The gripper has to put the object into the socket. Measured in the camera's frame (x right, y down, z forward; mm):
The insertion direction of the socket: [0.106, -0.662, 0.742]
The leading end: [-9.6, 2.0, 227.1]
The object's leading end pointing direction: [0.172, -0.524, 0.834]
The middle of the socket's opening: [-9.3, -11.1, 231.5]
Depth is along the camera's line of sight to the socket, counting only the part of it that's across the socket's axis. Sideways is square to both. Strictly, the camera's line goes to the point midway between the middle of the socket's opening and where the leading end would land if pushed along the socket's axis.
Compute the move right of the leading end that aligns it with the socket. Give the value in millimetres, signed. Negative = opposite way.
-2.3
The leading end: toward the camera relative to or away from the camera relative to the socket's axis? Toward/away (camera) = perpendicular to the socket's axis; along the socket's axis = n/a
Away
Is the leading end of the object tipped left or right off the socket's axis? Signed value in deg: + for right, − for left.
6
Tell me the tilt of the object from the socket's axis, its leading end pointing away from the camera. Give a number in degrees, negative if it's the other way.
9
